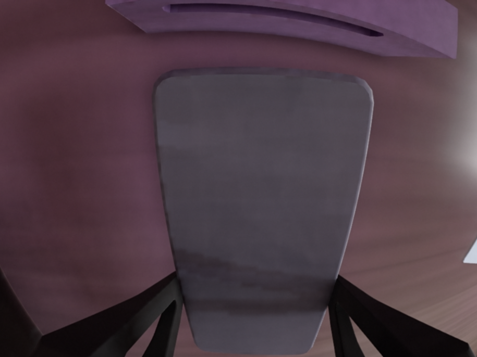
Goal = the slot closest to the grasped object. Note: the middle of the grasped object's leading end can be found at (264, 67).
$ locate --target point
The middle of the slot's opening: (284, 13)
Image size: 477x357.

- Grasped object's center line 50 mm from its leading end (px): (259, 210)
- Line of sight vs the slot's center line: 74°
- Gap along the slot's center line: 18.6 mm
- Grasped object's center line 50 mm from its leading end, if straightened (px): (255, 210)
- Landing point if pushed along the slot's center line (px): (267, 11)

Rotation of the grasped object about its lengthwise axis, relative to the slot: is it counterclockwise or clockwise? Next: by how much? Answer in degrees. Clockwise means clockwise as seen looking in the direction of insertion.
Counterclockwise, 12°

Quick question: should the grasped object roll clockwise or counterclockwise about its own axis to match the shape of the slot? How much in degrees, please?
Clockwise, 12°

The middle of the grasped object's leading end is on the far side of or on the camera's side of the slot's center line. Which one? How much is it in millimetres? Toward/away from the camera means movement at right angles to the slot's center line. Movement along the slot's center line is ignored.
Camera's side, 1.7 mm

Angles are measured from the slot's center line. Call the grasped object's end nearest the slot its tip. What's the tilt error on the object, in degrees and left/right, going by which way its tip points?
2° left

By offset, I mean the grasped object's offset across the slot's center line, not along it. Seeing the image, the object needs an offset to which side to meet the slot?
The right

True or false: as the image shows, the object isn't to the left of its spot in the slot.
False
